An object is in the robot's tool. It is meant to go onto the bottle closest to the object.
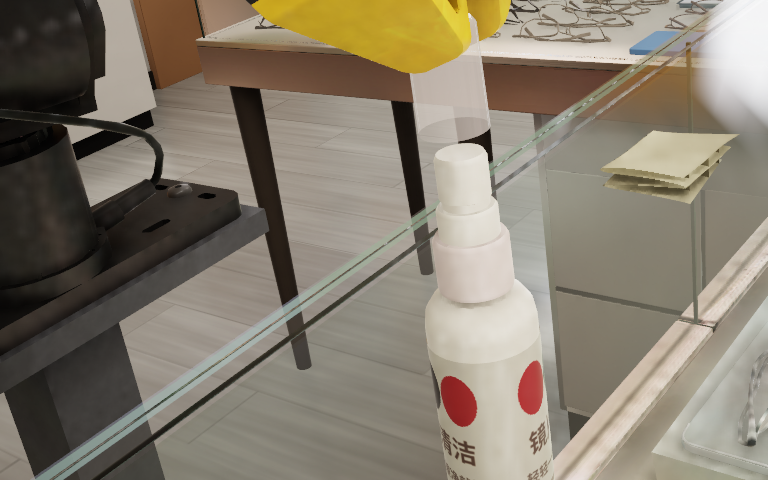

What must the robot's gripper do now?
Shift the object 7.2 mm farther from the camera. Then slide it straight on.
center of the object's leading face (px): [454, 129]
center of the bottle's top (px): [459, 152]
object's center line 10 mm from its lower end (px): [448, 87]
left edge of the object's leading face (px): [418, 134]
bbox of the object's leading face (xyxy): [418, 117, 490, 142]
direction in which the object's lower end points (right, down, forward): [0.16, 0.90, 0.41]
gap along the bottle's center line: 8.2 mm
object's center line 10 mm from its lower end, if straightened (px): [448, 87]
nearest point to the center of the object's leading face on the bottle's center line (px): [455, 119]
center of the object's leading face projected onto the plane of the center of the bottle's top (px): [458, 163]
